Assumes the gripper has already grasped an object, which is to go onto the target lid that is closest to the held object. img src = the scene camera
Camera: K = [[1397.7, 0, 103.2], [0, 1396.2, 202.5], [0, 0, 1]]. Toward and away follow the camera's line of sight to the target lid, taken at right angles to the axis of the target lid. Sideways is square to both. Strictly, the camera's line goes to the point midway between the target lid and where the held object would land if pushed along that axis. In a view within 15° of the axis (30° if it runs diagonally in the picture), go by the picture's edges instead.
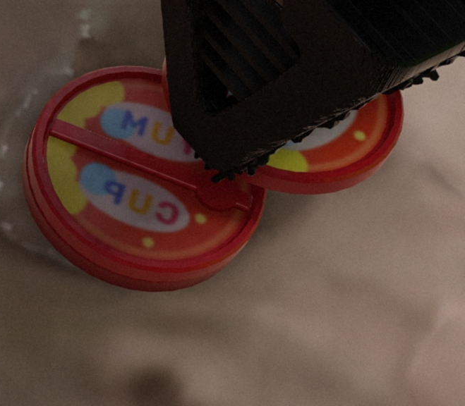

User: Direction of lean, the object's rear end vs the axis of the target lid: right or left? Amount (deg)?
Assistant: Left, 4.6°

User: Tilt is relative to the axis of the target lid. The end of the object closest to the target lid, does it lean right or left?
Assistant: It leans right.

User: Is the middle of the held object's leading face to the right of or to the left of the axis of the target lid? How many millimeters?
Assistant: Right, 16 mm

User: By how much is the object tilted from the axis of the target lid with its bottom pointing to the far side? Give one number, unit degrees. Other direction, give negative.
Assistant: -2.8

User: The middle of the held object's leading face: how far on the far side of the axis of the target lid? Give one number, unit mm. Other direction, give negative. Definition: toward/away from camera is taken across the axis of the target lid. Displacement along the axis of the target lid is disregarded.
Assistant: 21

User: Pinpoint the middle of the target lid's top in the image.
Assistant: [152, 163]

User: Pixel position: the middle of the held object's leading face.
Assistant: [280, 95]

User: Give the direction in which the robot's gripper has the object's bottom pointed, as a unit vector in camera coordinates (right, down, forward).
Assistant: [-0.20, 0.58, 0.79]

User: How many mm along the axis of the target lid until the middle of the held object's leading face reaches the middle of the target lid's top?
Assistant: 13 mm

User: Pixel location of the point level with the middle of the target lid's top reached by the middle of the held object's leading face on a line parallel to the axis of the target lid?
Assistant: [258, 131]

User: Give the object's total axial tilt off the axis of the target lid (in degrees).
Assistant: 5.4°

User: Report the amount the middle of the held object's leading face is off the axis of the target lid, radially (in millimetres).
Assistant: 26 mm
